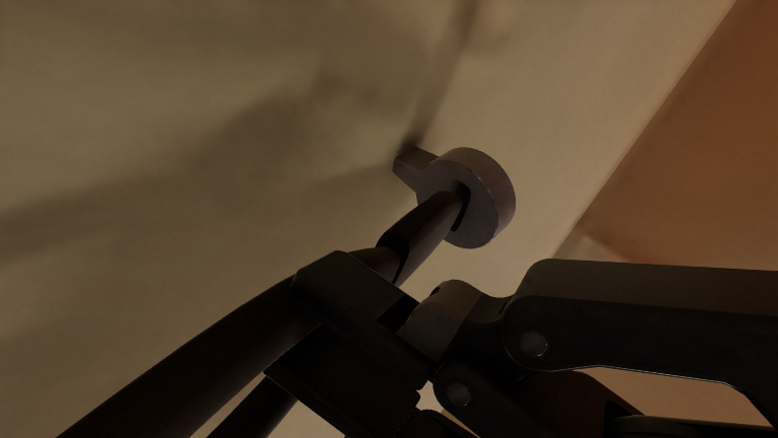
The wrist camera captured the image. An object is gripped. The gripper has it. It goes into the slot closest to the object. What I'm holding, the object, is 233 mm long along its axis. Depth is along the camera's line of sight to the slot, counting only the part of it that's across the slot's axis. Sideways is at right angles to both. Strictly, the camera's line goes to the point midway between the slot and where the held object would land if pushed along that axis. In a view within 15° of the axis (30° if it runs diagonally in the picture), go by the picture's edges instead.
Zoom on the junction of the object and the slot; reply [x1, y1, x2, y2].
[320, 150, 520, 350]
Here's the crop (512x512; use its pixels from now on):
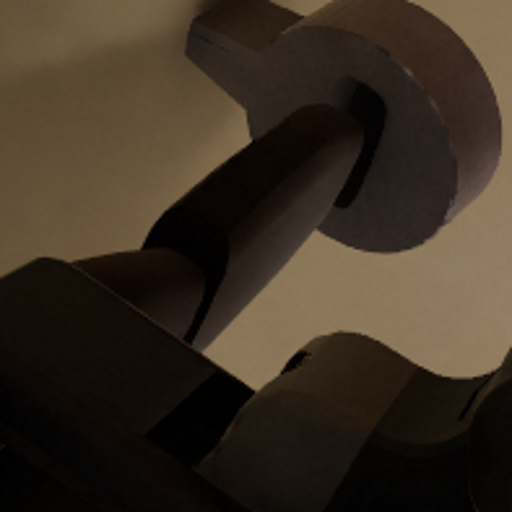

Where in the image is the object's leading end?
(316, 166)

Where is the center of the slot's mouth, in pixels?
(343, 144)

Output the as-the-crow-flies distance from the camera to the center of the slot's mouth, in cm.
27.9 cm

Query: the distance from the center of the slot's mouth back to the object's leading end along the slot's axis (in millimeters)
8

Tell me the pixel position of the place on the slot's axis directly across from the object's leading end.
(320, 162)

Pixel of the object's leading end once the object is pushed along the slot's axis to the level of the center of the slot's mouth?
(339, 148)

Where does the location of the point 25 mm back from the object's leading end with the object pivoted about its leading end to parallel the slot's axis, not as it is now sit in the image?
(242, 223)

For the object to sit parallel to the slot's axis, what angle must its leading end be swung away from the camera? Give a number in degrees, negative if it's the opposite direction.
-23

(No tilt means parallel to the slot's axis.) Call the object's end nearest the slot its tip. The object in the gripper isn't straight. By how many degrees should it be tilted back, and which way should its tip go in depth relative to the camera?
23°, tip toward the camera

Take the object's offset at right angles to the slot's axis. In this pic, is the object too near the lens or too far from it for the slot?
Too far

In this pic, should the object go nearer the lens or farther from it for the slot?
Nearer

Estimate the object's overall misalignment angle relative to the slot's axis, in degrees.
23
